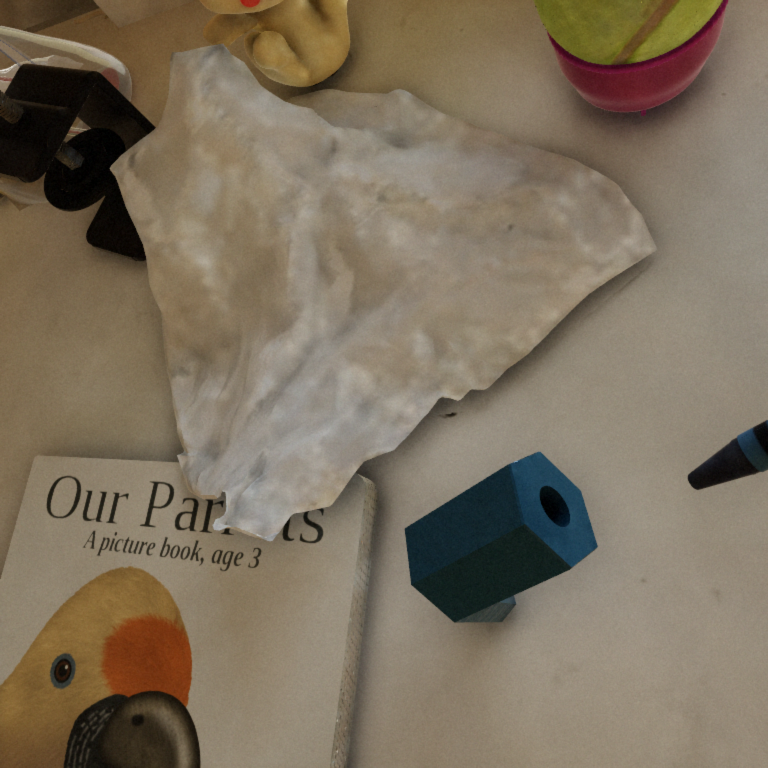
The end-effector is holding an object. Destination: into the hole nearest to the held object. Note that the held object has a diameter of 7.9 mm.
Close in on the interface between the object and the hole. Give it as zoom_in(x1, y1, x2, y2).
zoom_in(408, 310, 768, 670)
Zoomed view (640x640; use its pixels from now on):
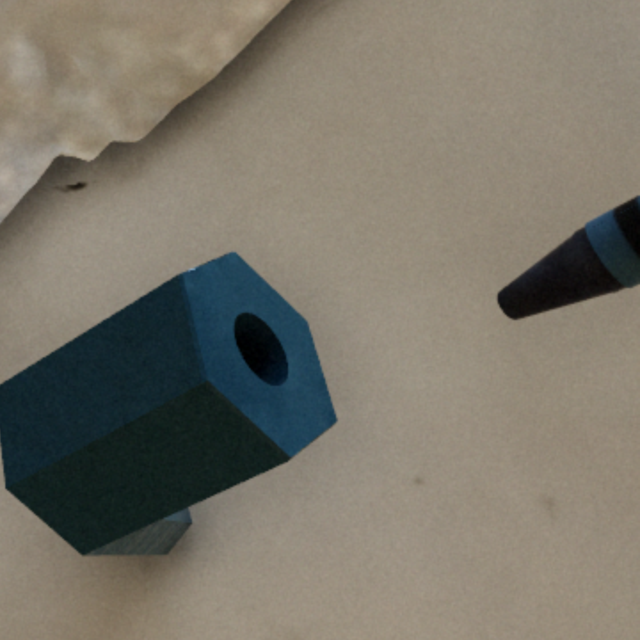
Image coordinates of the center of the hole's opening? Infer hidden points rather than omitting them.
[261, 348]
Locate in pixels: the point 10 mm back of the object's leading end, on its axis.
[587, 265]
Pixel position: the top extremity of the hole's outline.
[241, 313]
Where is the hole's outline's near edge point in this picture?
[242, 357]
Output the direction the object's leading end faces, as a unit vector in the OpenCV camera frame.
[-0.62, 0.53, 0.58]
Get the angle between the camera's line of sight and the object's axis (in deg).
70
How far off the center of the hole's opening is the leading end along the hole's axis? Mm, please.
29.2 mm
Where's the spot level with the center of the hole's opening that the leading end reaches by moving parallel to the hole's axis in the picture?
[298, 407]
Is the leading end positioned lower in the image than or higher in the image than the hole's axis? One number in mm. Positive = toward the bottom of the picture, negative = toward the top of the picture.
8.5
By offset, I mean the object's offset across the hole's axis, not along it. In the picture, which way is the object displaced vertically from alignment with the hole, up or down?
Down
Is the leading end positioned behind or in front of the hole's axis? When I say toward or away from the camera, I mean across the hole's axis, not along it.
behind
